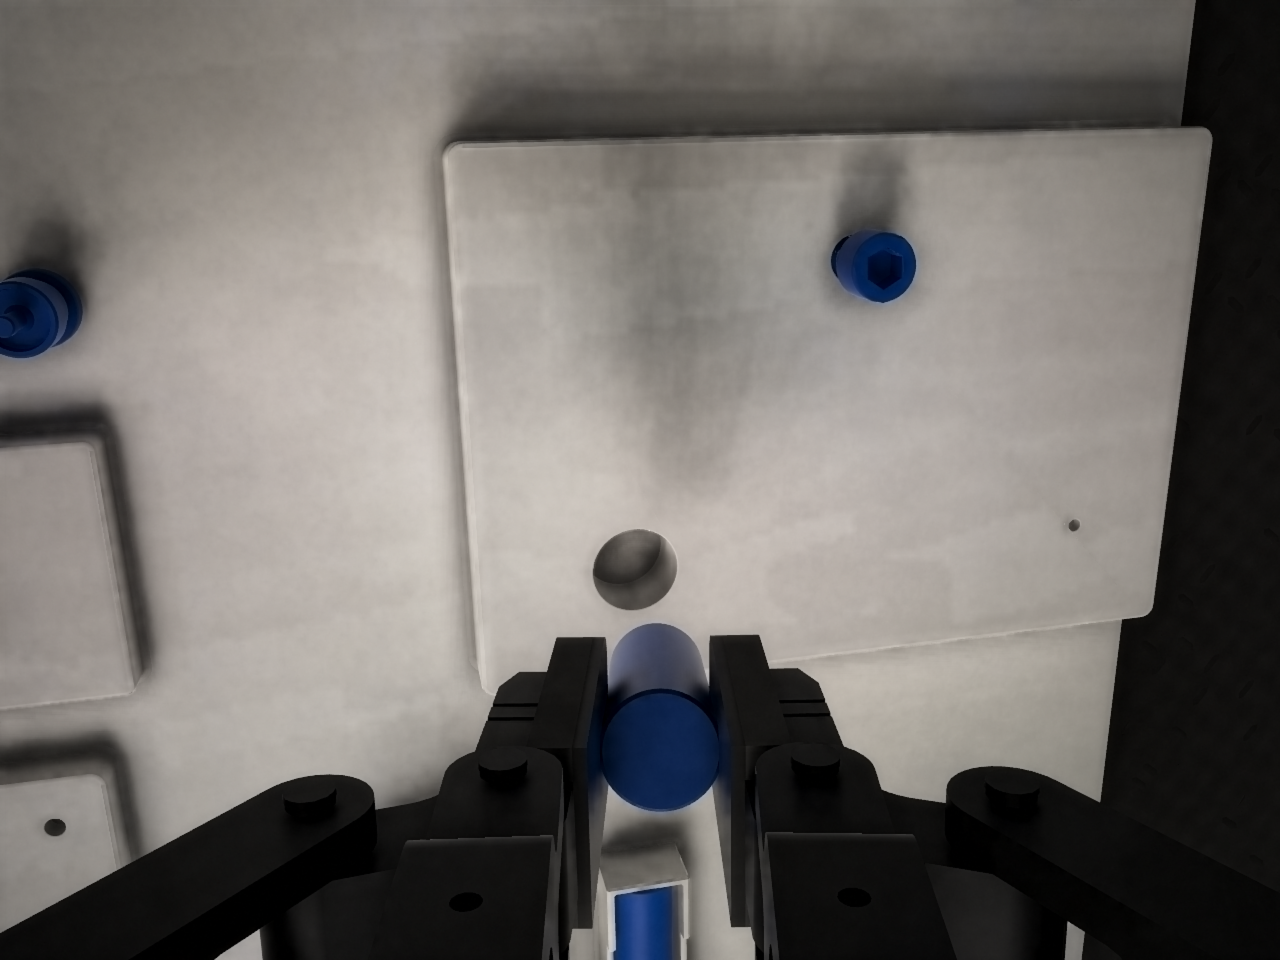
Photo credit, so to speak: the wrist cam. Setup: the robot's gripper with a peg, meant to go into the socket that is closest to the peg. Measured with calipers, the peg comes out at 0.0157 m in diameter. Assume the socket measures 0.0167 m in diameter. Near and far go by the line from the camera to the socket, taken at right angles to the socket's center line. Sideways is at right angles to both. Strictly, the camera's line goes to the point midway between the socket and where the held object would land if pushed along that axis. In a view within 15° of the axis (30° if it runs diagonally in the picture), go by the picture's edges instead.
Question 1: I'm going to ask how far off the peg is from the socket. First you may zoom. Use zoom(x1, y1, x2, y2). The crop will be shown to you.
zoom(470, 330, 1060, 920)
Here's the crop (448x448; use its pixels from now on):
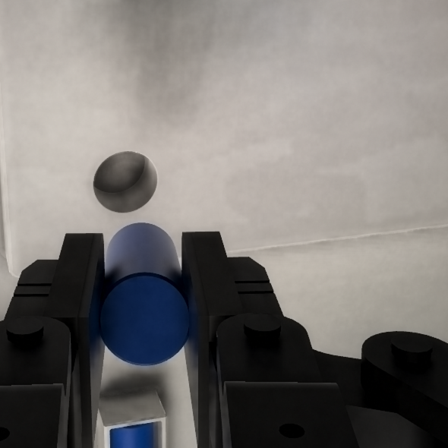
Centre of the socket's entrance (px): [125, 182]
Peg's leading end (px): [141, 257]
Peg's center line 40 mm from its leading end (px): [144, 305]
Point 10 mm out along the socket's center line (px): [134, 196]
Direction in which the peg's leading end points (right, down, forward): [0.00, -0.04, 1.00]
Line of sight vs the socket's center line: 24.9 degrees
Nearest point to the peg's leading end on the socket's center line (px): [158, 237]
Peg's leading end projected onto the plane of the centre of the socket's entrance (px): [111, 199]
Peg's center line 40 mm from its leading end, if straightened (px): [193, 356]

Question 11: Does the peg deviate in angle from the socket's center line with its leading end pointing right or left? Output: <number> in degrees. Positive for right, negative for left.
+4.5

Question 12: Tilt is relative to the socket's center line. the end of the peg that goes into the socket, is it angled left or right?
right

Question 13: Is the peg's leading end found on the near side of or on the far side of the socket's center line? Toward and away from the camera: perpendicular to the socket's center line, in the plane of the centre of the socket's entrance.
Far side

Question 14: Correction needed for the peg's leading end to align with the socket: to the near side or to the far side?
Near side

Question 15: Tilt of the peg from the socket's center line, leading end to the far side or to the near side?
Far side

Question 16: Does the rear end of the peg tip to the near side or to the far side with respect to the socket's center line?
Near side
